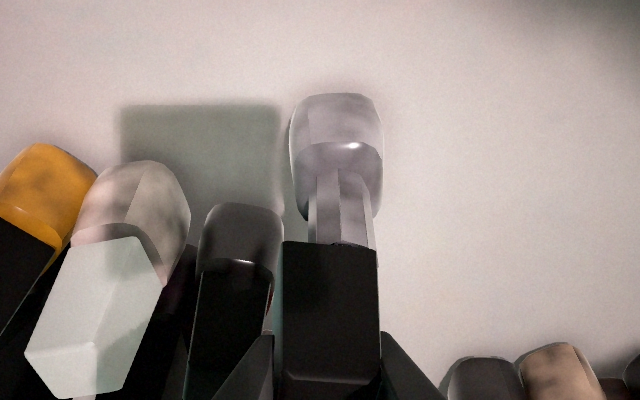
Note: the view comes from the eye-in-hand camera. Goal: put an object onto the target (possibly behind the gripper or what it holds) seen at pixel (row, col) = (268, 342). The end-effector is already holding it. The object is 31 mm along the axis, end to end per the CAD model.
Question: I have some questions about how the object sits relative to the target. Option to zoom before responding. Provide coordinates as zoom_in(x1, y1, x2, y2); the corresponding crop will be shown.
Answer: zoom_in(220, 120, 500, 400)
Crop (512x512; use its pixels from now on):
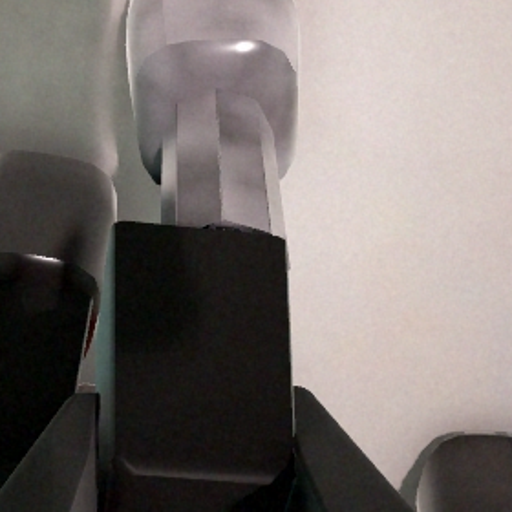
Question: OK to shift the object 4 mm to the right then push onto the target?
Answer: Yes. It's already straight, so go ahead.
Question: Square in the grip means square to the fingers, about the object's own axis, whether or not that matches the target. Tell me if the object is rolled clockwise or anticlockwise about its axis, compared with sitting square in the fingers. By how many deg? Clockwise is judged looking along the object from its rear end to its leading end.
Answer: 9° clockwise
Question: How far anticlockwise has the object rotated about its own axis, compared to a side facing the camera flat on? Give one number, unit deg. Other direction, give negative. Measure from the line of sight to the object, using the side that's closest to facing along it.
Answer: -9
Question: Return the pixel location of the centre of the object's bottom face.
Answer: [188, 294]
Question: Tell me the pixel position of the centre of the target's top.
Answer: [224, 270]
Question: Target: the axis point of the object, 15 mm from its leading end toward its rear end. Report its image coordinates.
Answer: [190, 395]
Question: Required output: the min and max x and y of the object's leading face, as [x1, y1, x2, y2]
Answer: [94, 218, 289, 362]
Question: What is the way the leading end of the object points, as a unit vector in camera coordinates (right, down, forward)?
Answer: [-0.01, -0.57, 0.82]
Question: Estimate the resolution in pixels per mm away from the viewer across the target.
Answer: 6.5
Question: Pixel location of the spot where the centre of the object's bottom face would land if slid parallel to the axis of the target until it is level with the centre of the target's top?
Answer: [188, 271]
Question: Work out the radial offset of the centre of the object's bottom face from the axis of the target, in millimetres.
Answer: 4
